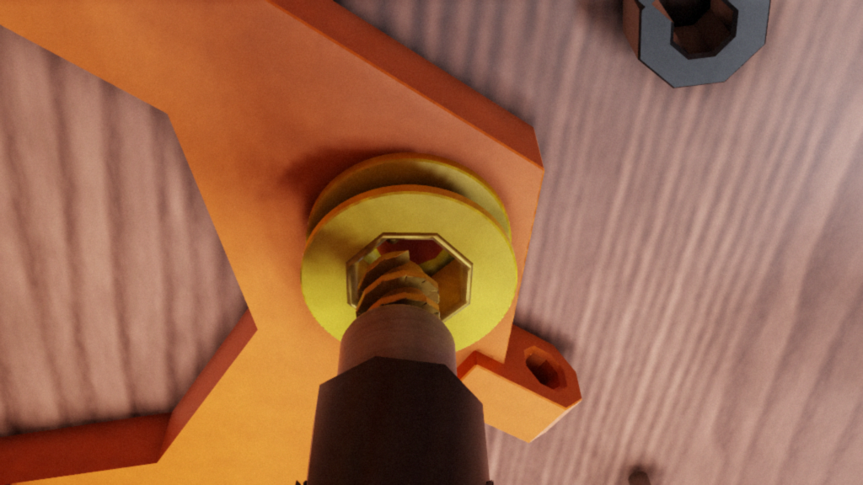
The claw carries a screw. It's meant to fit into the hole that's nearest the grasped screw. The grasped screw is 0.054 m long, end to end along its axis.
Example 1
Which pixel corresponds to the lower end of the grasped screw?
(399,277)

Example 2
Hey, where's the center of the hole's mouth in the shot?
(408,285)

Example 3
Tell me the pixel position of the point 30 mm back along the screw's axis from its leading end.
(396,429)

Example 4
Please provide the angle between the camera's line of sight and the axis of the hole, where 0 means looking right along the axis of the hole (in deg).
39 degrees

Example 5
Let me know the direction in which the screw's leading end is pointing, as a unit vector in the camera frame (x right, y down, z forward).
[-0.02, -0.60, 0.80]

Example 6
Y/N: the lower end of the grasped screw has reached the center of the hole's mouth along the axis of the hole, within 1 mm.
Yes

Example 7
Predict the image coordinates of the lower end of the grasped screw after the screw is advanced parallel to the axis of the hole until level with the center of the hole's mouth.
(399,275)

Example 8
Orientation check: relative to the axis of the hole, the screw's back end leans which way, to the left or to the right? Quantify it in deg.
0 degrees

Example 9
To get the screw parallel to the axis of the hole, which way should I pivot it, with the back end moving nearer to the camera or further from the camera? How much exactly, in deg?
0 degrees

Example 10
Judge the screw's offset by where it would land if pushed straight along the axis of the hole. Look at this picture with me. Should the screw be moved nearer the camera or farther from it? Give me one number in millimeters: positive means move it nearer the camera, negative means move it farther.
-2 mm

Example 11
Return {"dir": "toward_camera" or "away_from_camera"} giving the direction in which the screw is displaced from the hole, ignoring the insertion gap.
{"dir": "toward_camera"}

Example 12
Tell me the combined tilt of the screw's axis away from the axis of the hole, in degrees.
0 degrees
